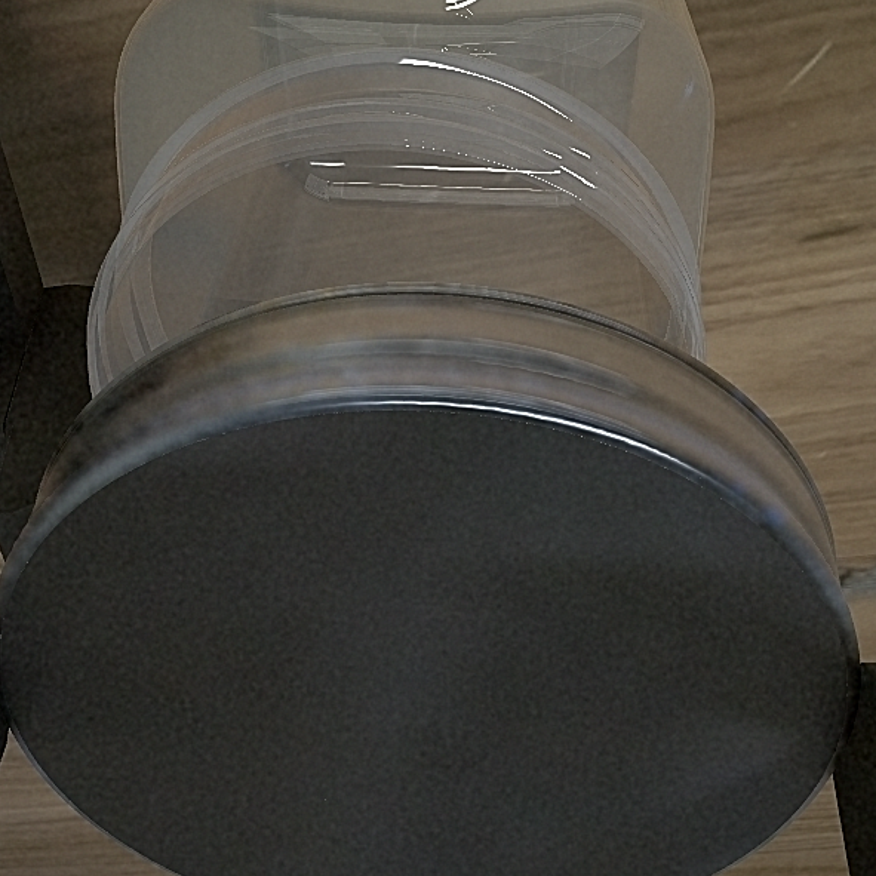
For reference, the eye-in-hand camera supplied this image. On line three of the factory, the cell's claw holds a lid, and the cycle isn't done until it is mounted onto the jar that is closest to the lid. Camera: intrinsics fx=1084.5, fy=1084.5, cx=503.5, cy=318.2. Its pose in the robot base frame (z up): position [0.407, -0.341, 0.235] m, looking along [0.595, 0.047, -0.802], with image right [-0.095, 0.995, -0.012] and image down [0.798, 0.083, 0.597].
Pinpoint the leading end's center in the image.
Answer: (435, 606)
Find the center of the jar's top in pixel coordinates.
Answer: (397, 414)
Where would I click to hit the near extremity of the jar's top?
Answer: (421, 139)
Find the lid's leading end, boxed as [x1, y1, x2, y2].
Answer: [36, 278, 832, 822]
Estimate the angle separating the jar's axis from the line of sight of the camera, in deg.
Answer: 42
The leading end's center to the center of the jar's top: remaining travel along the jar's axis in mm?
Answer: 27.5 mm
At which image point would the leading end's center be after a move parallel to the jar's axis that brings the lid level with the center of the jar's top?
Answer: (448, 436)
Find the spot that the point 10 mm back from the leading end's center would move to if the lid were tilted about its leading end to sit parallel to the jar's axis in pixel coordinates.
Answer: (429, 685)
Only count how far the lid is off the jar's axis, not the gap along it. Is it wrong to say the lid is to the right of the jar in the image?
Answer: No
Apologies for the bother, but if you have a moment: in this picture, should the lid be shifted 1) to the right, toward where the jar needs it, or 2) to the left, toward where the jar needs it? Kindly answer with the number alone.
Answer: 2
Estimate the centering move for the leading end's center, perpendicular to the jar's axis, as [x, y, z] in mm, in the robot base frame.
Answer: [-3.1, -6.8, 0.0]
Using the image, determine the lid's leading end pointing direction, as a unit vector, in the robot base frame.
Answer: [0.03, 0.01, -1.00]
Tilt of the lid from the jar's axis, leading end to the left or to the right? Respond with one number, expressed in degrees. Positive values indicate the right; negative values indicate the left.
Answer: 1
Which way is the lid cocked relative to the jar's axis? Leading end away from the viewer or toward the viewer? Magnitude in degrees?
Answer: 2° away
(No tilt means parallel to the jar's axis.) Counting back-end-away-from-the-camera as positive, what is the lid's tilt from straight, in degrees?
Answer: -2 degrees
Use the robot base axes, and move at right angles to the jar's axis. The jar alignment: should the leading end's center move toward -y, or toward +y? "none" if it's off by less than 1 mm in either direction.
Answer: -y
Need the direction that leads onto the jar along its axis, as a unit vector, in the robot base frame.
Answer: [0.00, 0.00, -1.00]
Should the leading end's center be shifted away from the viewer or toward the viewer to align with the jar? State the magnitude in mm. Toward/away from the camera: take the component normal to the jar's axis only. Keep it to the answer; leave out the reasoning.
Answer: 3.0 mm toward
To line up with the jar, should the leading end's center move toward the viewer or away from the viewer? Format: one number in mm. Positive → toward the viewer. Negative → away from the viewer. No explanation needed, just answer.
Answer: 3.0
